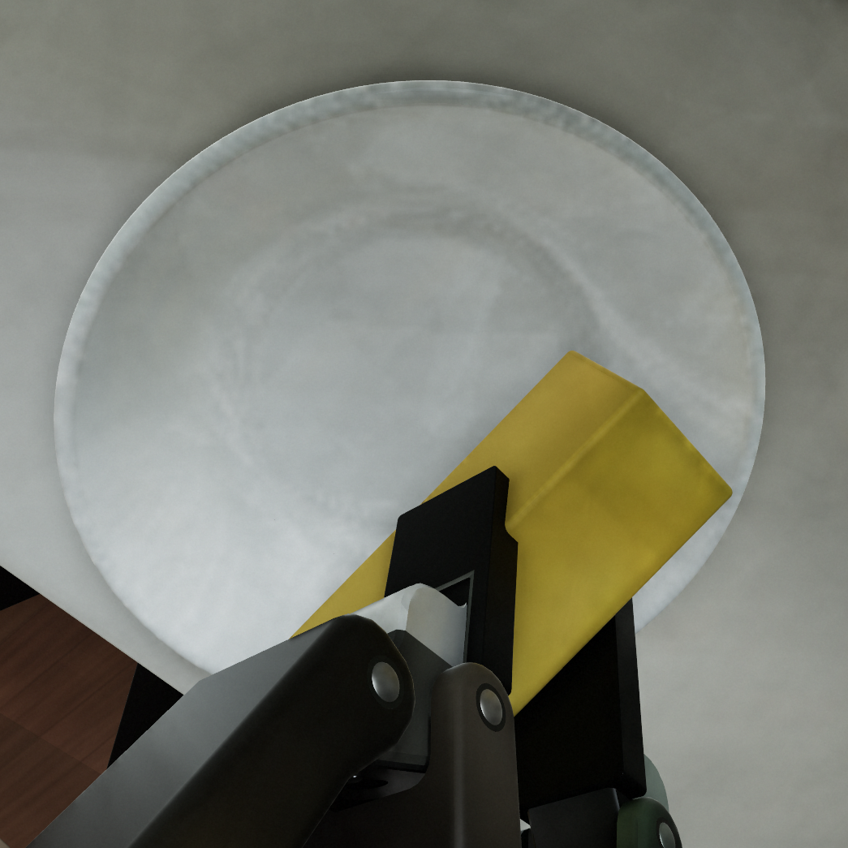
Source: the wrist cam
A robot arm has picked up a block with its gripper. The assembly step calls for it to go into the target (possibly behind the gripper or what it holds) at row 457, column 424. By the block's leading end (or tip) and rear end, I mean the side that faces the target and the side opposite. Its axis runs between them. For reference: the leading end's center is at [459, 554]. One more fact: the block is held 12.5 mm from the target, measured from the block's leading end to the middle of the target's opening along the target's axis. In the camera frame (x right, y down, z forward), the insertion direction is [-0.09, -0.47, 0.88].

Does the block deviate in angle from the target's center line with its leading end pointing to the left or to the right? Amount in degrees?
left, 14.0 deg
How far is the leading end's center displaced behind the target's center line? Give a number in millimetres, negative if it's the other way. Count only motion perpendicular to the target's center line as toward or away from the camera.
14.8
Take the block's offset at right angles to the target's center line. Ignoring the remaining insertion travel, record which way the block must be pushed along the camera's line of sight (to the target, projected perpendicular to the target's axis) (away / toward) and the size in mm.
Toward, 14.8 mm
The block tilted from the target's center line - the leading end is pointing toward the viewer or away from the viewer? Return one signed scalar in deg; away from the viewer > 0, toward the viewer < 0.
5.5
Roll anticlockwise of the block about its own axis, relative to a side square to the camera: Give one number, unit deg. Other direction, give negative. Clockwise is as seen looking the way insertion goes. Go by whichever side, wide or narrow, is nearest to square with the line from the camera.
11.2
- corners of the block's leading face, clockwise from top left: [571, 344], [656, 441], [356, 747], [248, 676]
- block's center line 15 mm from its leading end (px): [488, 594]
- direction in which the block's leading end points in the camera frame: [-0.31, -0.33, 0.89]
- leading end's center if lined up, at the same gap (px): [430, 492]
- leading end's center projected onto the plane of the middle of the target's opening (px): [452, 517]
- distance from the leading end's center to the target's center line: 15.2 mm
